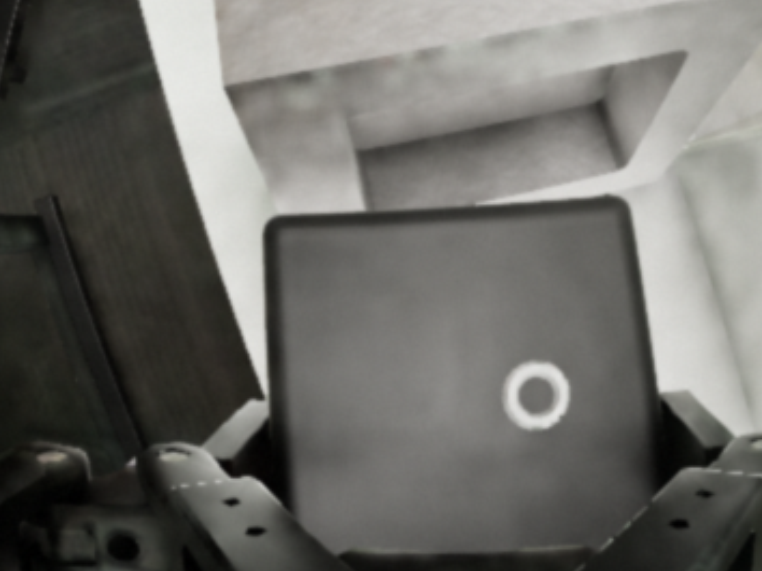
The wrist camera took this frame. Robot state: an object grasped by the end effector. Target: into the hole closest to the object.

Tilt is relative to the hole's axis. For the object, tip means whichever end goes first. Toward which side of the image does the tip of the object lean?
Right
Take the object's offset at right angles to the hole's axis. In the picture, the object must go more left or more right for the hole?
More right
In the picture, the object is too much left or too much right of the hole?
Too much left
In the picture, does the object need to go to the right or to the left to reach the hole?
It needs to go to the right.
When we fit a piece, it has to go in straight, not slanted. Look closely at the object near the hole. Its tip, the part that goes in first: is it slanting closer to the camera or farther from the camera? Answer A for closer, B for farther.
A
